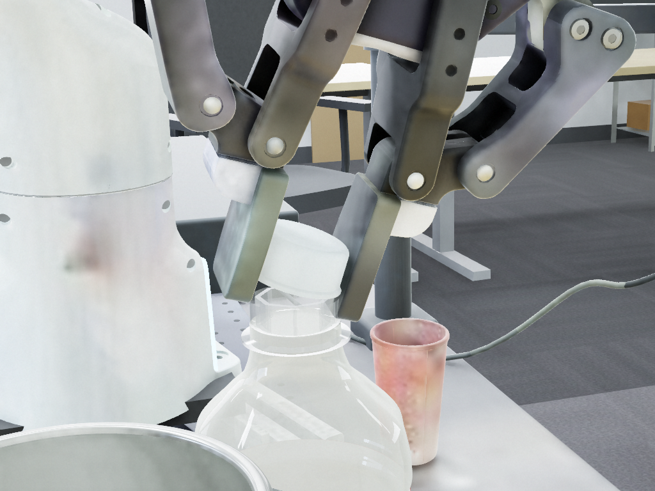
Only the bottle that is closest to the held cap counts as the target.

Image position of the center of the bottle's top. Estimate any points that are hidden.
(294, 295)
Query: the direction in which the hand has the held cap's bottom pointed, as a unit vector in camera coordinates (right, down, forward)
[-0.30, 0.92, 0.27]
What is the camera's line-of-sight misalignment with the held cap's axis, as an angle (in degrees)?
72°
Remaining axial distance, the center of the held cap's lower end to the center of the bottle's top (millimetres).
5.3 mm
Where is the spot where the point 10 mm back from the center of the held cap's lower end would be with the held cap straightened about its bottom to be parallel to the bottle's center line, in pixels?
(289, 241)
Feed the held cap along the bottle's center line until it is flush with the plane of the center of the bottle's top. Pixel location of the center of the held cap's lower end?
(291, 295)
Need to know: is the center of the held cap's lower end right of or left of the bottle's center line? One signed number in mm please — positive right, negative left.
-0.8
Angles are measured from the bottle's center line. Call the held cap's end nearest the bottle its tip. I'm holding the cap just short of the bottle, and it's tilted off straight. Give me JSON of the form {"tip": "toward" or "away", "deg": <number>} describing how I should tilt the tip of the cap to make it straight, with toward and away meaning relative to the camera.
{"tip": "toward", "deg": 3}
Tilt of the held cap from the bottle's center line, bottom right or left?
Left
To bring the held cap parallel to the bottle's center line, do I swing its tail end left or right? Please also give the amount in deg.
Left, 19°
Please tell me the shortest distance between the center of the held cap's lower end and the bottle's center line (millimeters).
0.8 mm
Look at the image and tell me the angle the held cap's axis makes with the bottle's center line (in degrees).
19°
